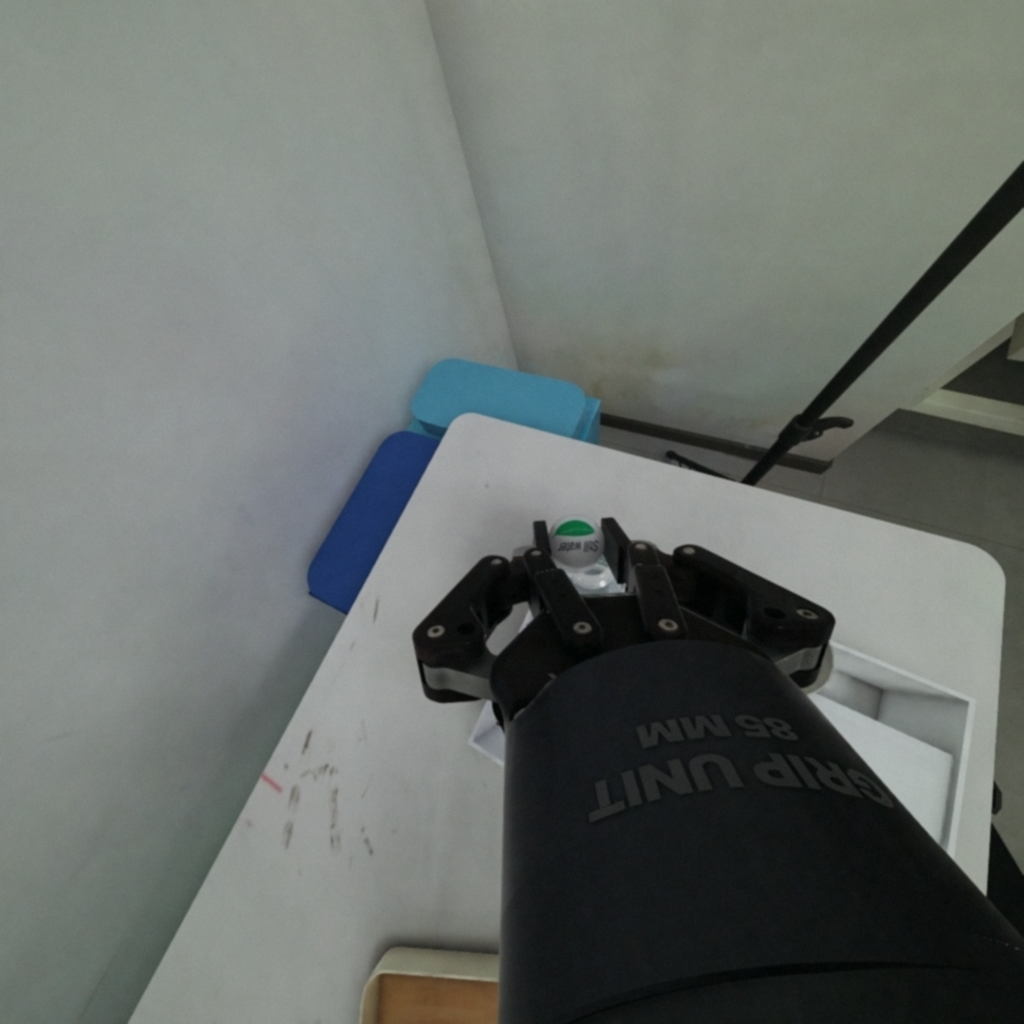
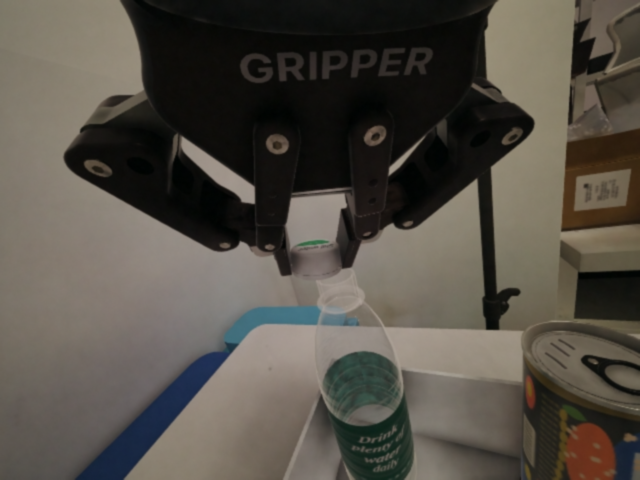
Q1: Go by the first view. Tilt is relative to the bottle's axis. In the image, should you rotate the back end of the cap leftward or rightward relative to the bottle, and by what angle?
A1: Leftward, 9°

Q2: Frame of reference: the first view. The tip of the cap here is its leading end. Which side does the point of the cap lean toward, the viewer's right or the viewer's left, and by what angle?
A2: The viewer's left, 9°

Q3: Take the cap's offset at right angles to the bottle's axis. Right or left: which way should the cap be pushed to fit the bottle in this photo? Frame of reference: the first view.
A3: It should be pushed to the right.

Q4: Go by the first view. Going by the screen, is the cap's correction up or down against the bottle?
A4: The correction is down on the screen.

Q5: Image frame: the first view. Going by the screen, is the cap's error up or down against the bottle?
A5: The error is up on the screen.

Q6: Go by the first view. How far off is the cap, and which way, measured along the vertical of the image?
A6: 6 mm toward the top
